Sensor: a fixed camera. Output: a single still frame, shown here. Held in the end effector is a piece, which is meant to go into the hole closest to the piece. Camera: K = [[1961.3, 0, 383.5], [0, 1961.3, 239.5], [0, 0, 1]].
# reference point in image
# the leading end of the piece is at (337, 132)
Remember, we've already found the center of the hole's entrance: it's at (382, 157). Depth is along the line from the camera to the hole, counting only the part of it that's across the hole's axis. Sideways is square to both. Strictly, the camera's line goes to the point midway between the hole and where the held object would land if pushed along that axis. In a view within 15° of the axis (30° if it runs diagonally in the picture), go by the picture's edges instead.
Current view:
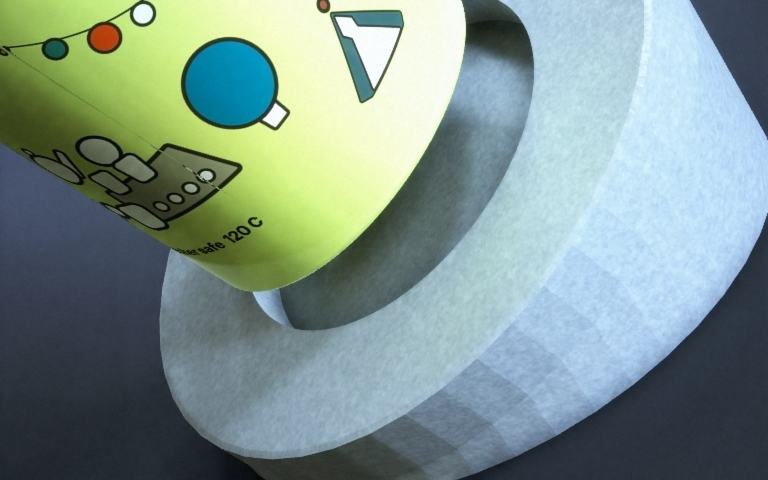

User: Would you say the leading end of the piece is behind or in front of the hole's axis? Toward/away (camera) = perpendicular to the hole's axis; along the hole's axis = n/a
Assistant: Behind
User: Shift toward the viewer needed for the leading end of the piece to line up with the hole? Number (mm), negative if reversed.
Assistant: 5.8
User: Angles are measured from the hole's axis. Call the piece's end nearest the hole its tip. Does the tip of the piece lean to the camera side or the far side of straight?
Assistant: It leans to the camera side, by 5.1°.
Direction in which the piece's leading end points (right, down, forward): [0.73, 0.50, 0.47]
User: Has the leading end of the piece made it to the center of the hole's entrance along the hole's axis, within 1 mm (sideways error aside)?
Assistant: No
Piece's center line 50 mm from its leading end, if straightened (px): (173, 8)
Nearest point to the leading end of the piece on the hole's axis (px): (352, 134)
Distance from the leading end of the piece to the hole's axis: 6.0 mm
